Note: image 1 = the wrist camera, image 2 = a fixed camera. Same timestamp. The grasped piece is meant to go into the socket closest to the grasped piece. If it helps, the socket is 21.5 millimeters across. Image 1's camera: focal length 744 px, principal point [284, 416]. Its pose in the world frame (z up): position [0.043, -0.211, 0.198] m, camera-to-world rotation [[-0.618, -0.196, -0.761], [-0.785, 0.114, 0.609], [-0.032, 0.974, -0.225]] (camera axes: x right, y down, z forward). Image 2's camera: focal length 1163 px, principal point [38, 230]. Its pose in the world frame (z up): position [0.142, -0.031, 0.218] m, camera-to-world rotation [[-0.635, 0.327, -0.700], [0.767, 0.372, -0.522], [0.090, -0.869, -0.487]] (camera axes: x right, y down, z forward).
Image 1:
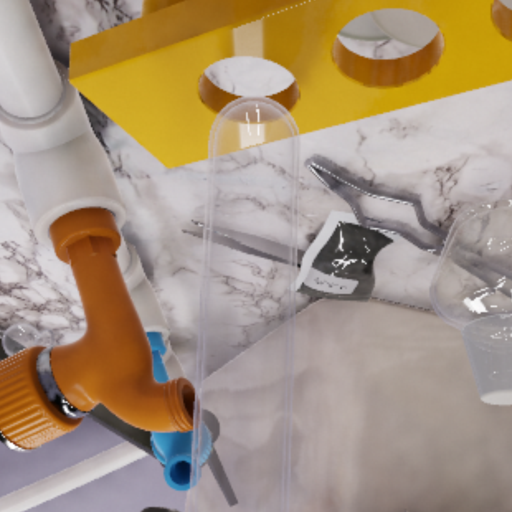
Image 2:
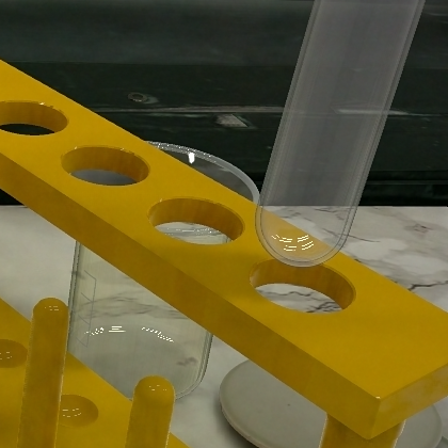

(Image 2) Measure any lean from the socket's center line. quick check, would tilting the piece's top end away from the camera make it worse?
yes

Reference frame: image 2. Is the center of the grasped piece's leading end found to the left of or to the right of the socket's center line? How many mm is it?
Left, 3 mm

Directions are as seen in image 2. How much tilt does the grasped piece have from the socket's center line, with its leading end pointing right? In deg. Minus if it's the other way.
-3.5

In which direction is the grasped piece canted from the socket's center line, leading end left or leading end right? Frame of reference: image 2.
Left
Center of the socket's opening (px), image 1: [248, 92]
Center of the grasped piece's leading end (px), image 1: [256, 103]
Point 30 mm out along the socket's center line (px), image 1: [242, 216]
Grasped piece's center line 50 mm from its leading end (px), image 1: [246, 328]
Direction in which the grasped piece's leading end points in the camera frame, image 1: [0.03, -0.99, 0.16]
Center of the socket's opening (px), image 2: [301, 283]
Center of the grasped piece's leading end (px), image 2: [290, 260]
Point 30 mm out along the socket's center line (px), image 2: [331, 157]
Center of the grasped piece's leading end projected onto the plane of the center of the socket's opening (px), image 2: [285, 279]
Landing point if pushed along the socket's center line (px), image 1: [257, 84]

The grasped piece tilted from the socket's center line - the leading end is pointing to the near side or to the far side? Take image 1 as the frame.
Near side

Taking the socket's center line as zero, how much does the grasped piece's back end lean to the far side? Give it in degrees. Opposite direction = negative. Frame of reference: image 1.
3.9
